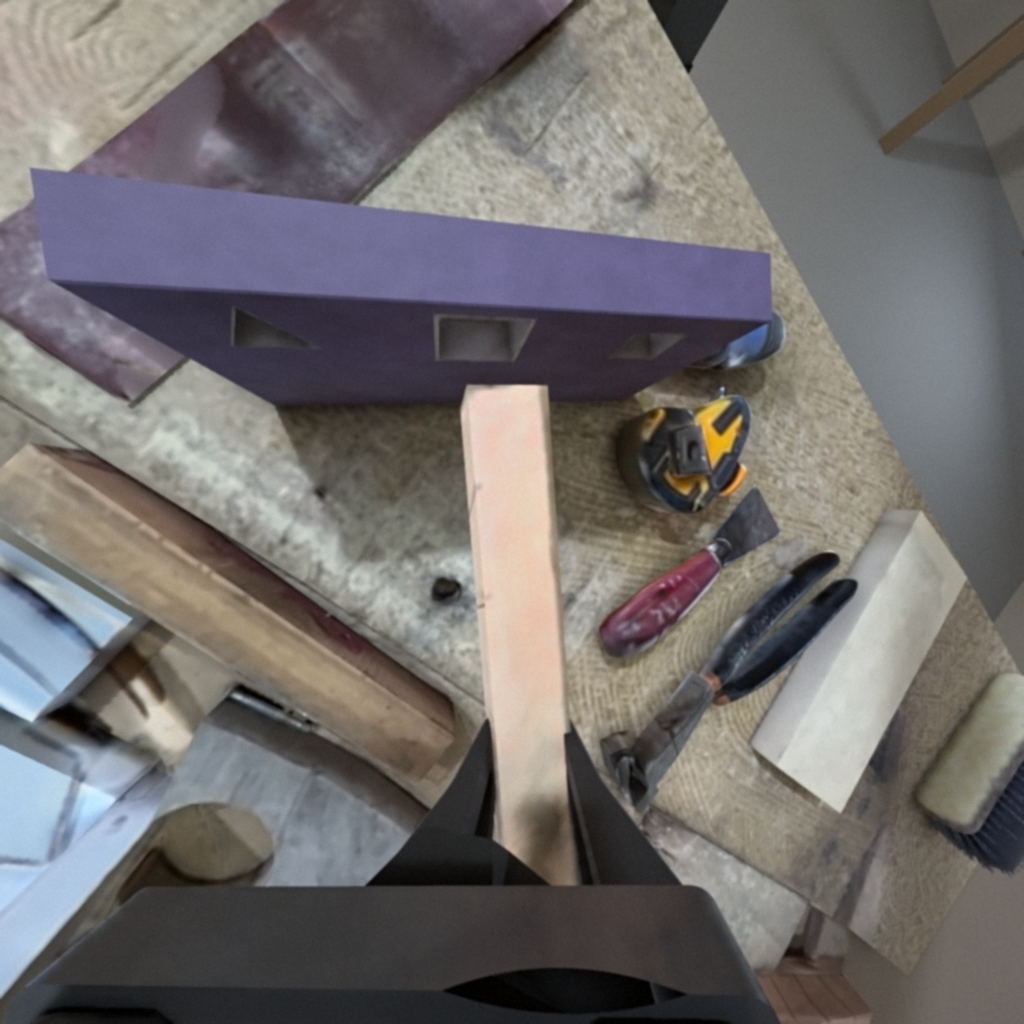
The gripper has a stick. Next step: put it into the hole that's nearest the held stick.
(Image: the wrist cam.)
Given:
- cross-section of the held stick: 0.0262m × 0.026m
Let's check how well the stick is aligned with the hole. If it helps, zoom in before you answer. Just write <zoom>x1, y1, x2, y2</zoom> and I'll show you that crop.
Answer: <zoom>300, 120, 800, 620</zoom>
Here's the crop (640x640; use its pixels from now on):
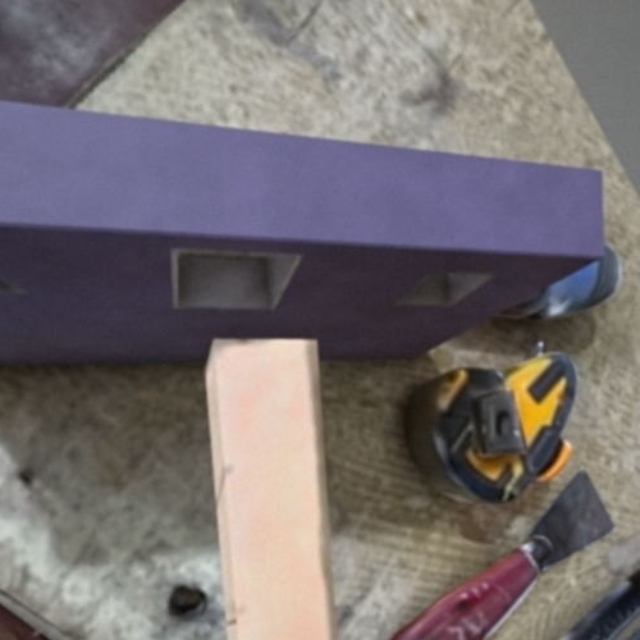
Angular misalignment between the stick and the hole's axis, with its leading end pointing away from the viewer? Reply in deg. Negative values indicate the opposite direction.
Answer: 0.3
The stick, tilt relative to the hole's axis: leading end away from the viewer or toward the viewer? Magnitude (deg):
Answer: away, 0.3 degrees
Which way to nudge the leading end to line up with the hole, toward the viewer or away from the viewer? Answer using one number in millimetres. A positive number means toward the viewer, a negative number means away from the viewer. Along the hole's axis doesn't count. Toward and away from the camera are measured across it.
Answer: -10.1
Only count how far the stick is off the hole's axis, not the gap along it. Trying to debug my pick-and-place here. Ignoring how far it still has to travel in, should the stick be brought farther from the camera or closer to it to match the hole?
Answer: Farther
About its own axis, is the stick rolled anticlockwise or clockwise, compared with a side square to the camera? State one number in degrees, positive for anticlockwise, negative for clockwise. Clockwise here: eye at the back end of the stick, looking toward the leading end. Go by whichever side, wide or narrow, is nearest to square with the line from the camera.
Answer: -13.0
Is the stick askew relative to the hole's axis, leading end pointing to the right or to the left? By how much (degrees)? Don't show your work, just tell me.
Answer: right, 0.2 degrees
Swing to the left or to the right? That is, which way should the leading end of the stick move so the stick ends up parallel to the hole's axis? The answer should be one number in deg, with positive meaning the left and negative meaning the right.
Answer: 0.2
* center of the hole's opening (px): [231, 284]
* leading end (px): [256, 356]
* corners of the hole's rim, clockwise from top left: [177, 252], [296, 257], [270, 308], [178, 306]
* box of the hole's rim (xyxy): [177, 252, 296, 308]
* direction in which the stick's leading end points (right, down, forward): [-0.08, -1.00, -0.06]
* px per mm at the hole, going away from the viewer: 1.6
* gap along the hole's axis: 24.5 mm
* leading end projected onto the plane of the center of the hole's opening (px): [248, 265]
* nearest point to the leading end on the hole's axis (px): [238, 367]
